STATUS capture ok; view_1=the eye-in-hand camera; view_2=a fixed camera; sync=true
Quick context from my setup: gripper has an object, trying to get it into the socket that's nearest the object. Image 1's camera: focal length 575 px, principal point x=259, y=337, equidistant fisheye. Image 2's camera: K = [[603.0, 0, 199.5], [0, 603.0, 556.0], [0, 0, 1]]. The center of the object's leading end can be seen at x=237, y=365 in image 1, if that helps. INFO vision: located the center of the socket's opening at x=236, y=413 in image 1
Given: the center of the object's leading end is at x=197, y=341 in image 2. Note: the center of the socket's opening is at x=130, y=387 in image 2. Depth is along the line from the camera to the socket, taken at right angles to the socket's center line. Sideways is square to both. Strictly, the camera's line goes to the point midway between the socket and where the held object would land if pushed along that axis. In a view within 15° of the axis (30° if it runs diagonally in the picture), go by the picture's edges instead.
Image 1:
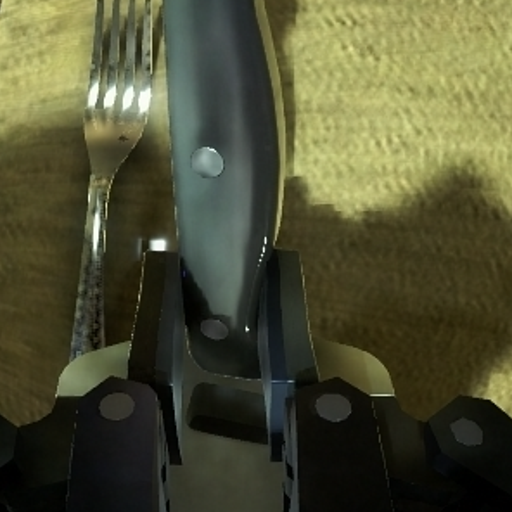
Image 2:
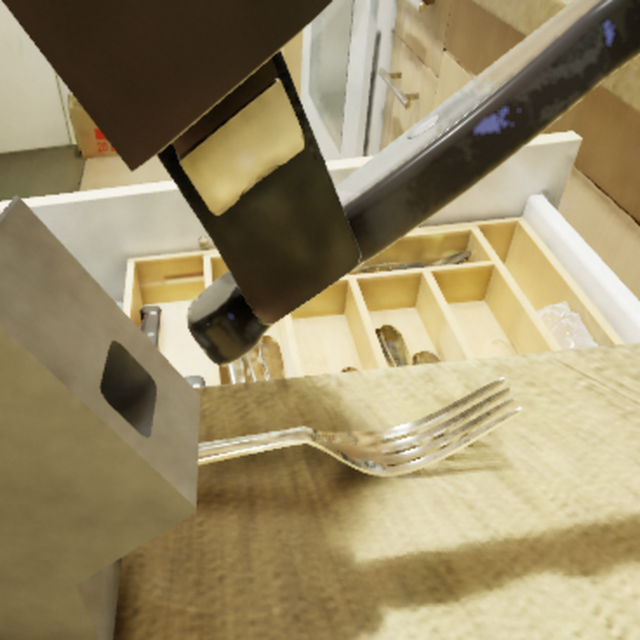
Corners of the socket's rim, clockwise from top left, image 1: x=195, y=379, x=288, y=399, x=281, y=448, x=182, y=428
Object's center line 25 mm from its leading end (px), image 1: x=235, y=283
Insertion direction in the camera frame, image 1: [-0.14, 0.64, 0.75]
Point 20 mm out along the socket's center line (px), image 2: x=200, y=332
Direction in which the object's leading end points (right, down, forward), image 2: [-0.81, 0.50, 0.32]
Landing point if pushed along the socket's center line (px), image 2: x=137, y=388
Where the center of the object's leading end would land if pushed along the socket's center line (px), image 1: x=229, y=405
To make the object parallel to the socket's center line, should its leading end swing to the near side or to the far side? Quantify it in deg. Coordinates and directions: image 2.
9° to the far side
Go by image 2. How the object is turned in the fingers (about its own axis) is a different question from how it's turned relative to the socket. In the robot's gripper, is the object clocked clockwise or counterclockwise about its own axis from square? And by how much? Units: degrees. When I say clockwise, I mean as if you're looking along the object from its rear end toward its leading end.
14° clockwise
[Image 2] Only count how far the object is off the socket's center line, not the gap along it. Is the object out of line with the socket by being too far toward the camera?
No
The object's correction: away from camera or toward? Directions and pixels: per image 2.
Toward the camera.
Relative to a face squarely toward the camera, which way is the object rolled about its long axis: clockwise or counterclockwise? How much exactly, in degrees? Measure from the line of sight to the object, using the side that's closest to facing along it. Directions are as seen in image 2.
18° counterclockwise
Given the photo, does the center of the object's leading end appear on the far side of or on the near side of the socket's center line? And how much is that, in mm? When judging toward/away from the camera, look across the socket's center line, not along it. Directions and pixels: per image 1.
2 mm to the far side
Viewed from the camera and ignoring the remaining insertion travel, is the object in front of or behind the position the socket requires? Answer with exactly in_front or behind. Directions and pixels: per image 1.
behind
